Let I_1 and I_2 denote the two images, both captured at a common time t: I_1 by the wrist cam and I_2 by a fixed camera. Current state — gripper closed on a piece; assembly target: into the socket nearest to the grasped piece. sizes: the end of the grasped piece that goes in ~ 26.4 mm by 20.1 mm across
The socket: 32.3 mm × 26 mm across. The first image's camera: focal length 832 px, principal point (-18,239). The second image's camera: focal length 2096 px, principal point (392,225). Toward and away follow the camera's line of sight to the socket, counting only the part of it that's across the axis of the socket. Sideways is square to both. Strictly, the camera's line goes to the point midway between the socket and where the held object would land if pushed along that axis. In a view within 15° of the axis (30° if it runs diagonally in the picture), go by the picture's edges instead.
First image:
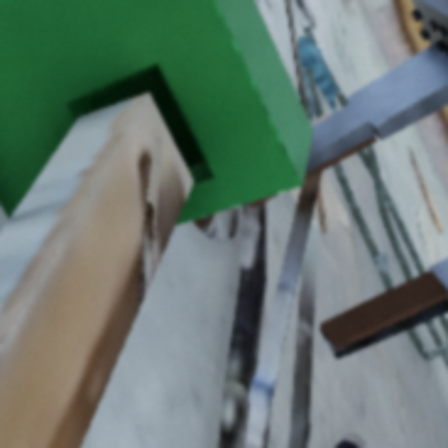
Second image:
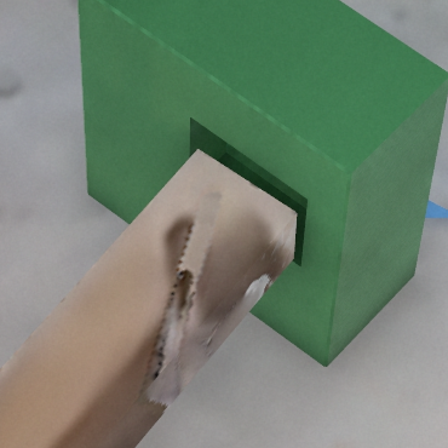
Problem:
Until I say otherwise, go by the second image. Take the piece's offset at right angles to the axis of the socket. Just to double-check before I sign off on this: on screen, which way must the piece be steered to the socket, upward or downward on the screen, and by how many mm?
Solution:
Upward, 1.8 mm

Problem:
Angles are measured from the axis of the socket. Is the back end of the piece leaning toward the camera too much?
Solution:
No

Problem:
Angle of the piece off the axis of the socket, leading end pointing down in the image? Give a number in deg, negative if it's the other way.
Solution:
-3.3

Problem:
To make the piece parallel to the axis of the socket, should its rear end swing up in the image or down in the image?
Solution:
Up

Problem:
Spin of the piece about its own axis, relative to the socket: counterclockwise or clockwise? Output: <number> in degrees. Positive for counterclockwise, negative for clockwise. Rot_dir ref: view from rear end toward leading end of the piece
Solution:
-1.9
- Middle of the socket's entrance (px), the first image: (139,140)
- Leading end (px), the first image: (136,148)
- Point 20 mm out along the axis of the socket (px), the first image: (118,176)
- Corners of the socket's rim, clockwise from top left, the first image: (65,103), (157,63), (214,177), (123,208)
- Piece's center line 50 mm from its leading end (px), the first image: (65,263)
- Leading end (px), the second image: (248,202)
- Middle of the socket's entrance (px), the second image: (246,192)
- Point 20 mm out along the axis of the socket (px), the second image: (185,251)
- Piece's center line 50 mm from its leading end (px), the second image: (96,367)
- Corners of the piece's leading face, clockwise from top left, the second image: (200,146), (297,212), (294,258), (201,193)
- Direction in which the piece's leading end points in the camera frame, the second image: [0.59, -0.68, 0.43]
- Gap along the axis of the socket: 1.1 mm
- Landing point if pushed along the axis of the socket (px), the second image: (251,199)
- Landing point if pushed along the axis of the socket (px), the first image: (137,146)

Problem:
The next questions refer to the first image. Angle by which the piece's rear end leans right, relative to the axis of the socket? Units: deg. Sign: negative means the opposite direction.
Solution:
-1.4

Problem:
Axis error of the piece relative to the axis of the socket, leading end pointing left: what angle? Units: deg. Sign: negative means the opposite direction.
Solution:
-1.4
